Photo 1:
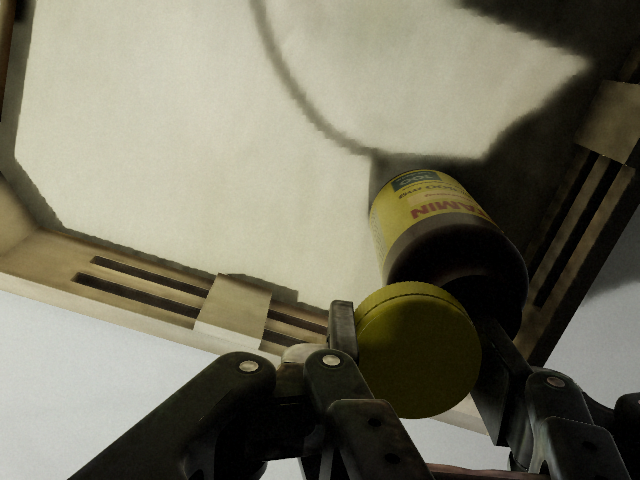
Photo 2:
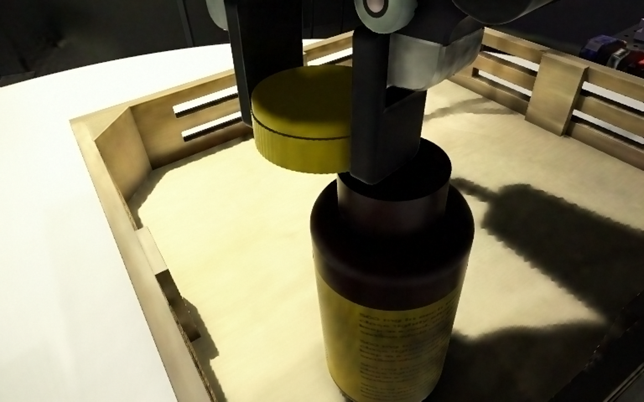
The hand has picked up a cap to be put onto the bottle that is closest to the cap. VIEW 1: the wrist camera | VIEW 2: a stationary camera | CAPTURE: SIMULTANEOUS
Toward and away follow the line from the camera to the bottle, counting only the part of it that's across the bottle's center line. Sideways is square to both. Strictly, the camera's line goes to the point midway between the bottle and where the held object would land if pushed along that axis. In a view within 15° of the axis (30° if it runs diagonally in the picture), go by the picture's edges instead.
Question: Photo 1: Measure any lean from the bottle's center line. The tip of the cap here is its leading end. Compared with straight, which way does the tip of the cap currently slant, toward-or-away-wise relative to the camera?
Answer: Away from the camera
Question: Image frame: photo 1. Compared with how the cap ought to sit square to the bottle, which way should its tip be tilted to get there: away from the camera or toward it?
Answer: Toward it
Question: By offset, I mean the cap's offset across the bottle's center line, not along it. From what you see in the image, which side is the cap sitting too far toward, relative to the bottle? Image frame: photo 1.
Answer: The left
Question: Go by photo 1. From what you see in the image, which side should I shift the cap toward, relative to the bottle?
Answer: The right
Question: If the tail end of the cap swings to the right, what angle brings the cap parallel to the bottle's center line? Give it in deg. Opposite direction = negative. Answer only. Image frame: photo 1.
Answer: -1.6
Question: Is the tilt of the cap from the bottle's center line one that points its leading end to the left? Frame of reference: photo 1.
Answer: Yes
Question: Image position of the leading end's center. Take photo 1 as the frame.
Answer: x=408, y=340
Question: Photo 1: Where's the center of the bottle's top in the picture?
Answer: x=471, y=320
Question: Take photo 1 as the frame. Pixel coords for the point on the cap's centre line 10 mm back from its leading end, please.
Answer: x=413, y=355
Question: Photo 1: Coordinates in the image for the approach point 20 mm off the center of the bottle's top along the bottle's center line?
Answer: x=488, y=354
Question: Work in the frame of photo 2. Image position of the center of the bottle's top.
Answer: x=392, y=163
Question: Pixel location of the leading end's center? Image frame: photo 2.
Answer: x=323, y=136
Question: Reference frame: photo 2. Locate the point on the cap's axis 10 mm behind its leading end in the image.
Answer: x=323, y=104
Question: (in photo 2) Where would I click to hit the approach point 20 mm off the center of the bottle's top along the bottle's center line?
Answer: x=396, y=99
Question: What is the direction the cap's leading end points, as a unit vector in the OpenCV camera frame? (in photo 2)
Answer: [0.02, 0.79, 0.61]
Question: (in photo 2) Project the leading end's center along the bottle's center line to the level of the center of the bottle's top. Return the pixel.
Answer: x=325, y=149
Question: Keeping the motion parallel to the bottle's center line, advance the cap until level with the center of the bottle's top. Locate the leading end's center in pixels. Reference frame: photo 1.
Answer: x=406, y=332
